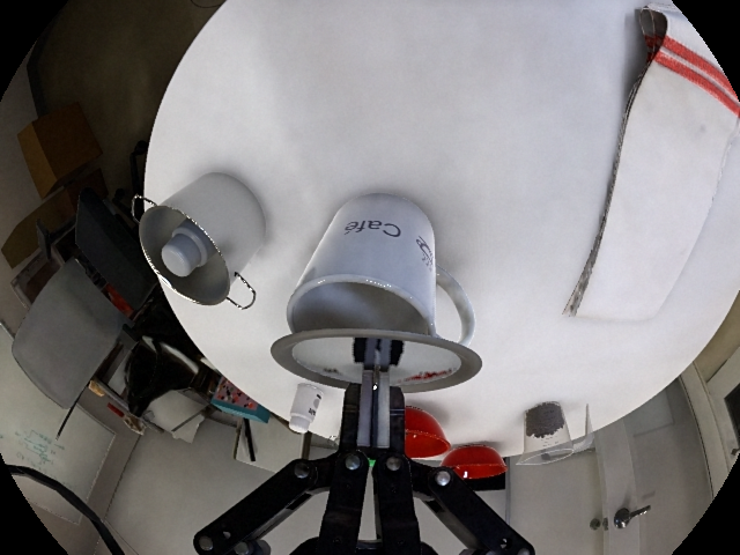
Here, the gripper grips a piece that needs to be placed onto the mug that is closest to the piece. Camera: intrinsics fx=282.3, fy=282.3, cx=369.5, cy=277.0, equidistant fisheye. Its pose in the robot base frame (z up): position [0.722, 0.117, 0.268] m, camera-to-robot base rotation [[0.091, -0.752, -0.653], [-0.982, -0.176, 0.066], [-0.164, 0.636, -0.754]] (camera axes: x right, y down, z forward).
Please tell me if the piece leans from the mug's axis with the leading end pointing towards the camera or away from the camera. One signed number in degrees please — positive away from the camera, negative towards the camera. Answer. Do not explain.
-14.8
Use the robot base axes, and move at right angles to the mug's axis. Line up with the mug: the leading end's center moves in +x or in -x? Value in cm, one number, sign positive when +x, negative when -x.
-0.49
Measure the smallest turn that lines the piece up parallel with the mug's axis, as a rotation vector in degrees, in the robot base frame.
[-6, 15, 0]
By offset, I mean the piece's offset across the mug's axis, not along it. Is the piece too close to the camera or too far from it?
Too close
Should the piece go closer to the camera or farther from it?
Farther
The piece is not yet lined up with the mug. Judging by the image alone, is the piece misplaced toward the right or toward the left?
Toward the right
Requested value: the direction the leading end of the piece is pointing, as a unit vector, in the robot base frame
[0.26, 0.10, -0.96]
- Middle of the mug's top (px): (357, 335)
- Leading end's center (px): (375, 365)
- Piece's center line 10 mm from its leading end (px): (374, 385)
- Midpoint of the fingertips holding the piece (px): (373, 379)
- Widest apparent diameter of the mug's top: 151 px
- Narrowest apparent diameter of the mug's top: 93 px
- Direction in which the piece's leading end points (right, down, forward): [0.08, -0.82, 0.56]
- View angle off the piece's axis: 73.5°
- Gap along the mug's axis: 1.95 cm
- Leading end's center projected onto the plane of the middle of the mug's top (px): (381, 334)
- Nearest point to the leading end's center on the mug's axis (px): (350, 366)
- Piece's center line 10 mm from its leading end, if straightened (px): (372, 383)
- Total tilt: 16.1°
